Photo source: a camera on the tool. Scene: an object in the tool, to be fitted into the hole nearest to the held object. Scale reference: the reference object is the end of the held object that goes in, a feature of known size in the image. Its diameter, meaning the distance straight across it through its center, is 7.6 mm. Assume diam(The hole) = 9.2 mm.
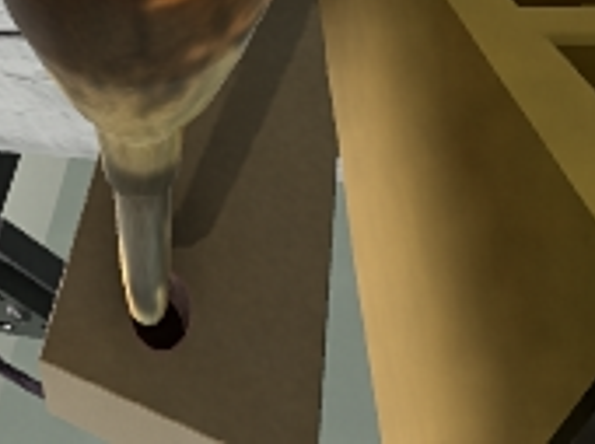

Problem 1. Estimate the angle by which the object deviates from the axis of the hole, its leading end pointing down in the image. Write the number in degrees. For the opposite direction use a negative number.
+18
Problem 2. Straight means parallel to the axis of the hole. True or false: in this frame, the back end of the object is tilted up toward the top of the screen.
True
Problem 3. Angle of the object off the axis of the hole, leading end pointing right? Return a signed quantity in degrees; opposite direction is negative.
+4
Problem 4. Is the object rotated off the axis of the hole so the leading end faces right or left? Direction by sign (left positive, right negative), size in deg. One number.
-4
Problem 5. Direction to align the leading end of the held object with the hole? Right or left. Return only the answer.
right
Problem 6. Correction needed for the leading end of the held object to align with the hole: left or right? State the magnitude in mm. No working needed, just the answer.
2.0 mm right
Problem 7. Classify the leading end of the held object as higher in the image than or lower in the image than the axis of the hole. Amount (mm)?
0.3 mm lower
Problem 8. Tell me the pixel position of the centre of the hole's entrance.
(160, 308)
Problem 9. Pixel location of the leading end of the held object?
(148, 305)
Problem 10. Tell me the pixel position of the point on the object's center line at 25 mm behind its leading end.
(140, 181)
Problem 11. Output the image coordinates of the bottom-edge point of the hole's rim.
(161, 350)
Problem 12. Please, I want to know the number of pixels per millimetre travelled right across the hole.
6.5
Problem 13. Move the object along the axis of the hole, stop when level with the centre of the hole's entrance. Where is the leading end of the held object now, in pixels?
(147, 311)
